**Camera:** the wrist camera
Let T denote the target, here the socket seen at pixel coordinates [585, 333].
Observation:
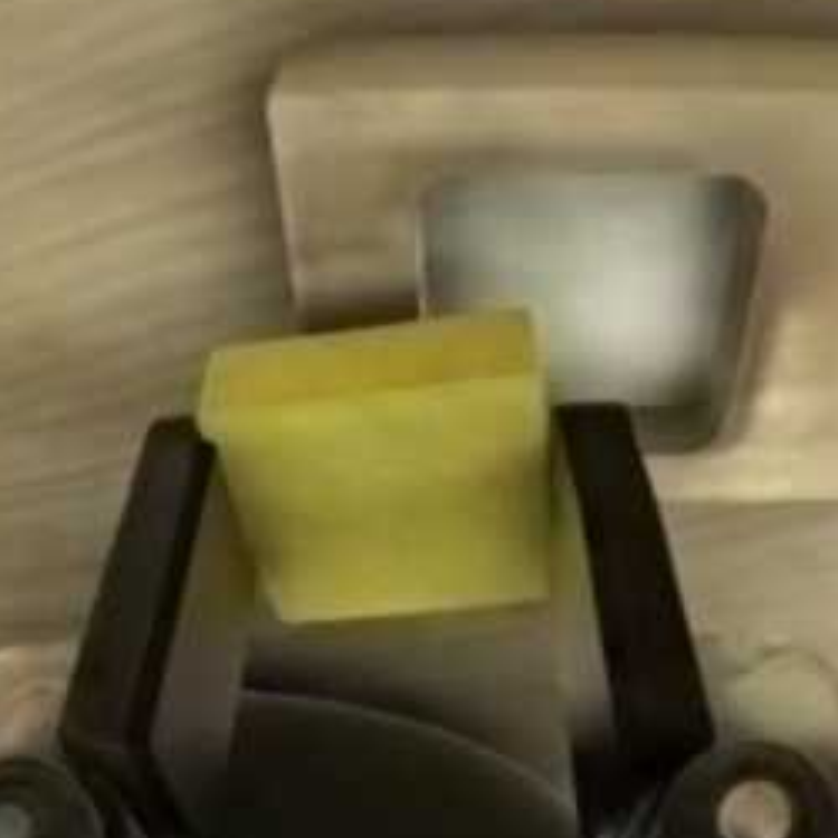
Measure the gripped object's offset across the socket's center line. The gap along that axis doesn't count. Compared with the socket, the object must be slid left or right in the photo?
Right

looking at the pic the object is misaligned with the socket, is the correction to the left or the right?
to the right

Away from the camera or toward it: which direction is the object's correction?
Toward the camera.

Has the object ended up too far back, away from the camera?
Yes

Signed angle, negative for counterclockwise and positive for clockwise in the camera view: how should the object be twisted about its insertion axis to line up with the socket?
6°

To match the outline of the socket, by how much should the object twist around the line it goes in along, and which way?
Clockwise, 6°.

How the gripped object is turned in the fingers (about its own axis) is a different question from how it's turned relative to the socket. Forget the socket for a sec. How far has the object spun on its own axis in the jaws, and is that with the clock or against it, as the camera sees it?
6 degrees against the clock

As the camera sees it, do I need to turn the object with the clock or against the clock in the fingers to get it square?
with

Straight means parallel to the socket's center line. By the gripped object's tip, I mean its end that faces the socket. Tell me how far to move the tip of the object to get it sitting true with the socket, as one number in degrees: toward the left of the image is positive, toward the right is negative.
-4°

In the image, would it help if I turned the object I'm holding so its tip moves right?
Yes

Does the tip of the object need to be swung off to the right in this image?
Yes.
